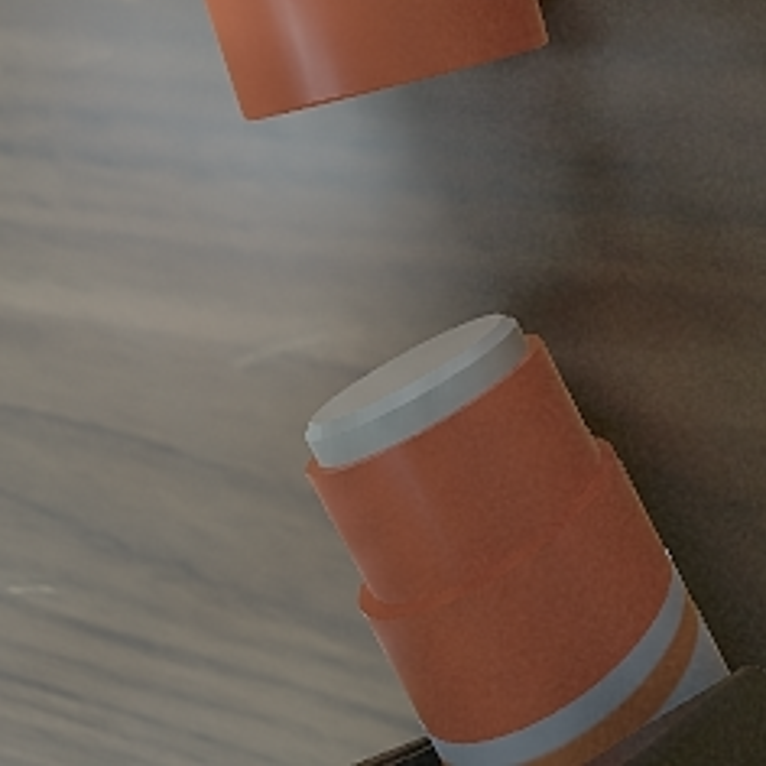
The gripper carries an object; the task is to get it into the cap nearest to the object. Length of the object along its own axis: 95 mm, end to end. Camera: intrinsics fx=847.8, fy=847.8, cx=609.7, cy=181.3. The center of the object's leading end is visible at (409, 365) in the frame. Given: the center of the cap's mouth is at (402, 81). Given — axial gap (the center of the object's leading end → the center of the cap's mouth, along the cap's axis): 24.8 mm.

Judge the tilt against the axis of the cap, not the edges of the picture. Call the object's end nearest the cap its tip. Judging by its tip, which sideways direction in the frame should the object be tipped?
Right
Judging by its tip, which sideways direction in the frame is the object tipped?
Left
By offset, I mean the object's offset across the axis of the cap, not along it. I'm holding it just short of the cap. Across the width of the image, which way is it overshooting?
To the left.
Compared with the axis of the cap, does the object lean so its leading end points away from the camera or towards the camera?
Away
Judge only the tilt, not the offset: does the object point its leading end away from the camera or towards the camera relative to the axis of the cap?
Away
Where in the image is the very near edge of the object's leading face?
(405, 388)
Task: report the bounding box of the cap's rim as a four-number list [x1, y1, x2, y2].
[259, 47, 535, 118]
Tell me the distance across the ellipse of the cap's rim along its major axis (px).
285 px
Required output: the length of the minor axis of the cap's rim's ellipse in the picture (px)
6 px
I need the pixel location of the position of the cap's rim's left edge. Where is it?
(260, 117)
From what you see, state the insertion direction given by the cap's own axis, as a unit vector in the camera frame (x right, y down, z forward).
[-0.24, -0.95, -0.19]
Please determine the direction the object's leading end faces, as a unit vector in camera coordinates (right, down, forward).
[-0.45, -0.89, -0.06]
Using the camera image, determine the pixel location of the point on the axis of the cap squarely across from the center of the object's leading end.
(480, 345)
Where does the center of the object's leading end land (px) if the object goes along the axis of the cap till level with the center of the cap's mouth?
(325, 100)
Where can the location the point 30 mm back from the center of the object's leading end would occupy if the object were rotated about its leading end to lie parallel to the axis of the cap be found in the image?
(497, 645)
